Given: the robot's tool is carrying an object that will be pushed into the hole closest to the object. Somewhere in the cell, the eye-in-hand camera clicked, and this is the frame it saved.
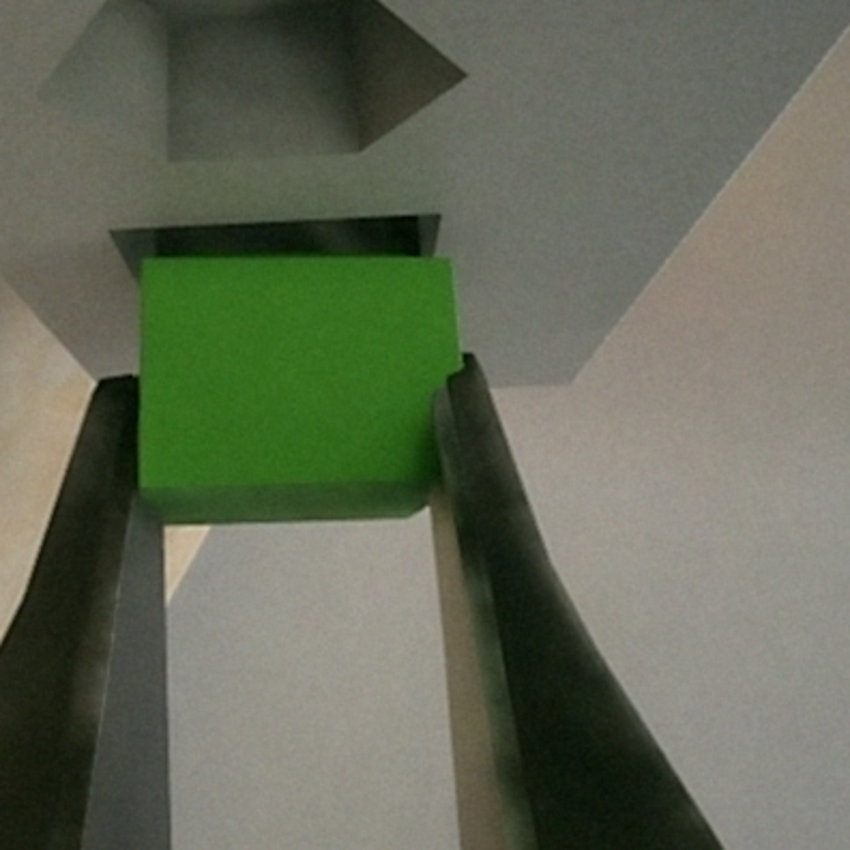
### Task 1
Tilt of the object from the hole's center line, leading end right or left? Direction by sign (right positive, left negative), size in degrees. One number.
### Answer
0
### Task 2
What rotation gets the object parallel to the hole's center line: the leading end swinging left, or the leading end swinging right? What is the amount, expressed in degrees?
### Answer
0°
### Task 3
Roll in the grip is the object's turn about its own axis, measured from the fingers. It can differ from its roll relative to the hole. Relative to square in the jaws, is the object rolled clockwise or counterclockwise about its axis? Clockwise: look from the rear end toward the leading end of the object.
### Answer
clockwise
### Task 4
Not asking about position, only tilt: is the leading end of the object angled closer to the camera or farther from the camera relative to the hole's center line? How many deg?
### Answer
farther, 1°
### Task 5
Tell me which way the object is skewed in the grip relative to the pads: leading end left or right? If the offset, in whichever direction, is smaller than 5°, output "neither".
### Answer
neither
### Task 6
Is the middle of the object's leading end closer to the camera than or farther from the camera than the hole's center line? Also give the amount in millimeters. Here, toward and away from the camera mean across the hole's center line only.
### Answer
farther, 1.6 mm
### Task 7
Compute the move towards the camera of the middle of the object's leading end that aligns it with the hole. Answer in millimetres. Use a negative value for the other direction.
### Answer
1.6
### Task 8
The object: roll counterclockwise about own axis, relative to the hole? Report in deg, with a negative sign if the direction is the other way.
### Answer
-9
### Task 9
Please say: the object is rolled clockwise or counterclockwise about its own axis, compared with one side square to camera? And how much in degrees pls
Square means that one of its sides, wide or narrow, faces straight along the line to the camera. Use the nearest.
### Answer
clockwise, 6°
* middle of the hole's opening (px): (282, 270)
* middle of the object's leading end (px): (282, 288)
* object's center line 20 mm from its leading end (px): (289, 469)
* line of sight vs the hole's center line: 73°
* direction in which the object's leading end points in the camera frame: [-0.04, -0.93, 0.38]
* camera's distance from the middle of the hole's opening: 14.1 cm
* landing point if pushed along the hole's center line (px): (282, 274)
